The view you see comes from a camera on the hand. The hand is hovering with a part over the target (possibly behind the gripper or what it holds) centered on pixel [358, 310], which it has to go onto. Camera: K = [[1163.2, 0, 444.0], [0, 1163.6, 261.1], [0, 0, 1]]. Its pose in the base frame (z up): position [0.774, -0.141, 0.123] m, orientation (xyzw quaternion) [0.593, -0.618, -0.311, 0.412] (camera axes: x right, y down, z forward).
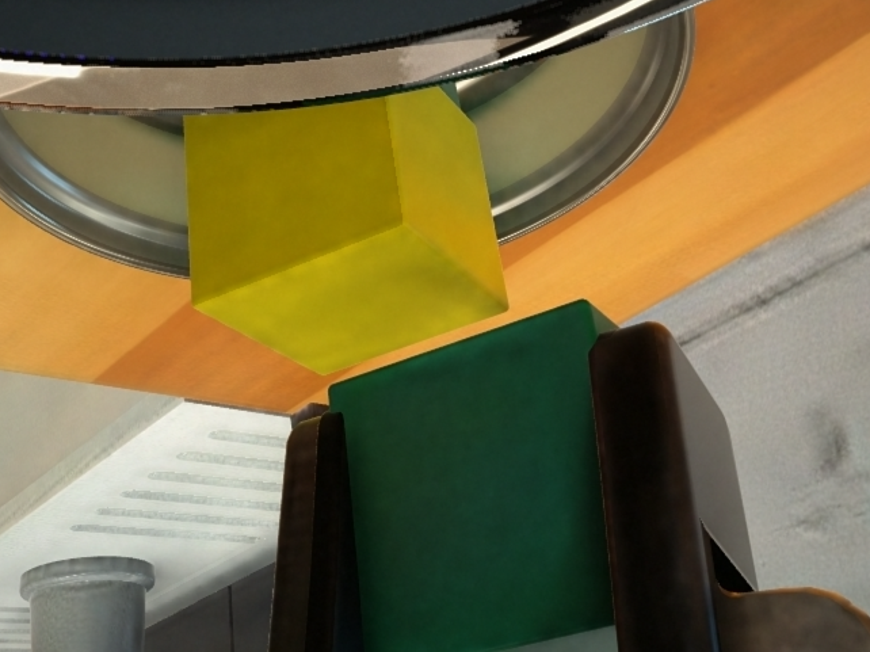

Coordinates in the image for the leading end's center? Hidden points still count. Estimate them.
(511, 379)
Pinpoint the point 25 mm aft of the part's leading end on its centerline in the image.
(554, 616)
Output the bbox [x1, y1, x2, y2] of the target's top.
[186, 224, 513, 378]
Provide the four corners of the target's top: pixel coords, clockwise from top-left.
(186, 308), (404, 224), (513, 312), (321, 378)
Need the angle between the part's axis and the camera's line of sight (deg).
70°
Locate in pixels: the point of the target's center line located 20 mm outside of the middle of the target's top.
(376, 466)
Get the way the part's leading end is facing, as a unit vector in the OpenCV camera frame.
[-0.14, -0.88, 0.45]
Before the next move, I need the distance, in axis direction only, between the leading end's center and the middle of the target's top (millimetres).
17 mm
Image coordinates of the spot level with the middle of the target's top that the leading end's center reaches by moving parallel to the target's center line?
(486, 244)
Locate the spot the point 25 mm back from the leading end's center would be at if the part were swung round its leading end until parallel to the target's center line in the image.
(554, 615)
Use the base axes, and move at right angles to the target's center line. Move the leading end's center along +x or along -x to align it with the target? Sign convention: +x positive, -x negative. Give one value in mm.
-13
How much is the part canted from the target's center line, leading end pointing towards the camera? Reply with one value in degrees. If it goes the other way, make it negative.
1
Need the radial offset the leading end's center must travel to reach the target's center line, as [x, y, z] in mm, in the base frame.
[-13.4, 15.0, 0.0]
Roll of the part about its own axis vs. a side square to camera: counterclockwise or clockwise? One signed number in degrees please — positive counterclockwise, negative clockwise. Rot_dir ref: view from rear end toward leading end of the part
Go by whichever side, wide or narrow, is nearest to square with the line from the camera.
22
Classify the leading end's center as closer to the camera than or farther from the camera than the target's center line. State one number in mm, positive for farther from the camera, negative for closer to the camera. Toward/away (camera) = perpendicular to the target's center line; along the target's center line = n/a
-12
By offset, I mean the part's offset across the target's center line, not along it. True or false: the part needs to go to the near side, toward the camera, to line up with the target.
False
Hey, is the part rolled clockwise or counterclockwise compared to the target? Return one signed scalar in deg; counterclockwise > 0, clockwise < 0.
1
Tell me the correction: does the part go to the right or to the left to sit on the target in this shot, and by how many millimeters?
To the left, 16 millimeters
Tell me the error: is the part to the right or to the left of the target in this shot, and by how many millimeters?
To the right, 16 millimeters
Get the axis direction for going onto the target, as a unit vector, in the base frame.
[0.00, 0.00, -1.00]
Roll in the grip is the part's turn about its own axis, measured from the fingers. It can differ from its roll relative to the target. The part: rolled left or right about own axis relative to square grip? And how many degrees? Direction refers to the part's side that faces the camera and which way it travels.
left, 1°
